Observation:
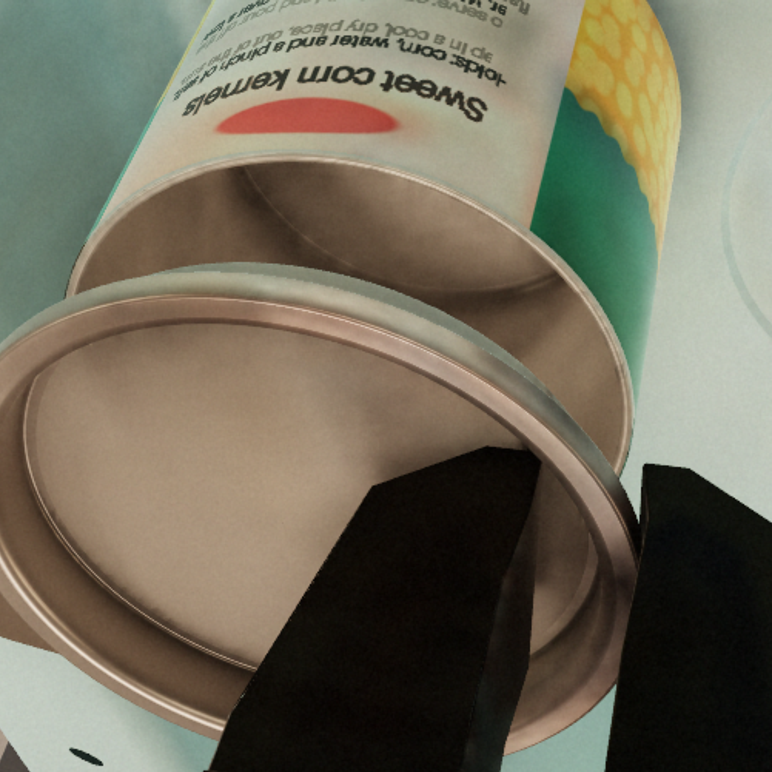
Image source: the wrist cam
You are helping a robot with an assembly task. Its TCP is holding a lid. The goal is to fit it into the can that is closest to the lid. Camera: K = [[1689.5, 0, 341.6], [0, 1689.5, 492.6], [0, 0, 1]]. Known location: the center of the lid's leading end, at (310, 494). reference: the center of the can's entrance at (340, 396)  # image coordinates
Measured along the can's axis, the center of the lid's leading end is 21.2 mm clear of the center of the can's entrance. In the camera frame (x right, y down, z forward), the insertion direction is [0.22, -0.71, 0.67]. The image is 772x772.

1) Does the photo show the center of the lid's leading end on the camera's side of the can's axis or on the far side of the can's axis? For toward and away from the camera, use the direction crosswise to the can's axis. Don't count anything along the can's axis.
camera's side

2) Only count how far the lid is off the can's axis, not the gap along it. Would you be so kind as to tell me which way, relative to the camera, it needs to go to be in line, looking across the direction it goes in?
Away from the camera

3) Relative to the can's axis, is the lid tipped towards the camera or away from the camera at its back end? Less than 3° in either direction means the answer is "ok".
ok

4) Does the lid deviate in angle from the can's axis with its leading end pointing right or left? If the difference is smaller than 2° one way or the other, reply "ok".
ok

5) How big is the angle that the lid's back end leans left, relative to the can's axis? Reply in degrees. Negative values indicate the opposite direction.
0

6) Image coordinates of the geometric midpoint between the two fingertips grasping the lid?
(594, 546)

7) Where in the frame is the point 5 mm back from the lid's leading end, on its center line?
(297, 534)

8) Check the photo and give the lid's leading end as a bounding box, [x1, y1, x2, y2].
[24, 261, 611, 679]

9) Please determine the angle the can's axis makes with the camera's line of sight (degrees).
45°

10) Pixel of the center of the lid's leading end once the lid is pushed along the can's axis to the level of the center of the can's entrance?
(360, 342)

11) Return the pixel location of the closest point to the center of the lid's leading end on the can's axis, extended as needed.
(290, 547)
